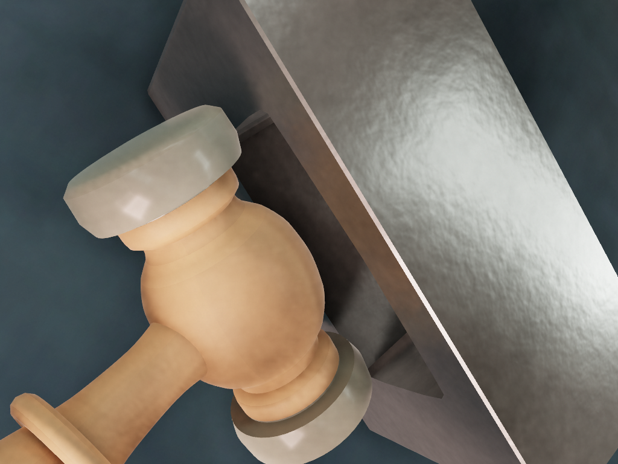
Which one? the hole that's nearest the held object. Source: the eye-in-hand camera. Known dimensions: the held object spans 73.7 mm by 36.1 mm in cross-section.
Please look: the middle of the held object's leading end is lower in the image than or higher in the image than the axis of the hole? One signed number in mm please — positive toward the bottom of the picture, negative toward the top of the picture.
-9.6
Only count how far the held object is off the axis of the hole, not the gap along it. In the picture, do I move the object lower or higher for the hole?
Move it lower in the picture.
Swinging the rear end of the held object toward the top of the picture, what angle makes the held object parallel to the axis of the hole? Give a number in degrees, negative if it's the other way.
8
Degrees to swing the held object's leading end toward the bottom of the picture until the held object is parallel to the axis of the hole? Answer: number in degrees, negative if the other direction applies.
8
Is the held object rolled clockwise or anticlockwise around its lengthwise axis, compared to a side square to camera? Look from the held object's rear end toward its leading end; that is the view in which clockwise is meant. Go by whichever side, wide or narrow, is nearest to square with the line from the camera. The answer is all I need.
Clockwise
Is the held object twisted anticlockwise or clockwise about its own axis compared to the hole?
Clockwise
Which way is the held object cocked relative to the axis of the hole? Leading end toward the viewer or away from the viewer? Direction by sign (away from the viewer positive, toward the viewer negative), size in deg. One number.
12
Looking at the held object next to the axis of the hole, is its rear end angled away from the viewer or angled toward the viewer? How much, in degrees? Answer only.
12 degrees toward
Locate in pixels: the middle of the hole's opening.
(324, 264)
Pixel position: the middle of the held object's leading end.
(286, 241)
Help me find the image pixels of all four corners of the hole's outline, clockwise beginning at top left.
(216, 146), (264, 101), (453, 404), (365, 376)
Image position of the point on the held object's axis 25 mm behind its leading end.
(212, 314)
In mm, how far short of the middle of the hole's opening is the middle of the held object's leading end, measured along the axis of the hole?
4.7 mm
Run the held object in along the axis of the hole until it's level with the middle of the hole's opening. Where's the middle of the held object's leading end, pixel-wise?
(301, 230)
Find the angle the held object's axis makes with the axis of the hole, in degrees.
14
